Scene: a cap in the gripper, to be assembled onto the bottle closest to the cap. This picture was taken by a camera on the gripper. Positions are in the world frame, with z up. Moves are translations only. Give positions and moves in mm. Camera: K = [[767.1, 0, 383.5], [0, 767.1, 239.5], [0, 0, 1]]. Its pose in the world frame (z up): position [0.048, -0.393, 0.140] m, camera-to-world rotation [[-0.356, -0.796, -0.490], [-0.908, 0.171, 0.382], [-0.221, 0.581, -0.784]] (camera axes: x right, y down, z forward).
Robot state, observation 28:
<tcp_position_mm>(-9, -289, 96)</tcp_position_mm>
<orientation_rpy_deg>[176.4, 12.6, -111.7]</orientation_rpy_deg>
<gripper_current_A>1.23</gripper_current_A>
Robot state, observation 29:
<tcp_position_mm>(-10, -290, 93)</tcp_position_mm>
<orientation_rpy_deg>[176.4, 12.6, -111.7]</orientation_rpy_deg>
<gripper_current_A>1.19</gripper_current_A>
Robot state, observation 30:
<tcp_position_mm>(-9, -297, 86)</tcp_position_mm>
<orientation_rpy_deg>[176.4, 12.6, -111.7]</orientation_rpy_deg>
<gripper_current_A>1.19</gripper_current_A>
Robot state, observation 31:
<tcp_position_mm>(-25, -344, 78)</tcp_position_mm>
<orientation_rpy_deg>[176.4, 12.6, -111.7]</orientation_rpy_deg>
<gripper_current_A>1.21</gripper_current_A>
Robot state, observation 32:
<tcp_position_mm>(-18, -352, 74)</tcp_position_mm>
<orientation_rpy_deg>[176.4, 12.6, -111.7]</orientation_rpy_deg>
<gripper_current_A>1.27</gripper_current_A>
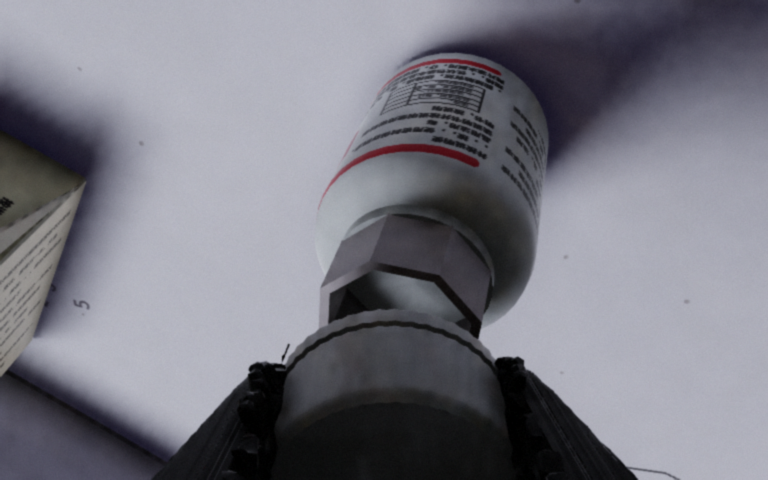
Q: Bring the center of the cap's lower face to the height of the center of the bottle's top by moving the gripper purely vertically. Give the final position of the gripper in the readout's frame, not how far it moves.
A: (-18, -352, 63)

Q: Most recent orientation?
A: [176.4, 12.6, -111.7]

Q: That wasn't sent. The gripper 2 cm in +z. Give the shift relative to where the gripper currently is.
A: (0, 0, 20)
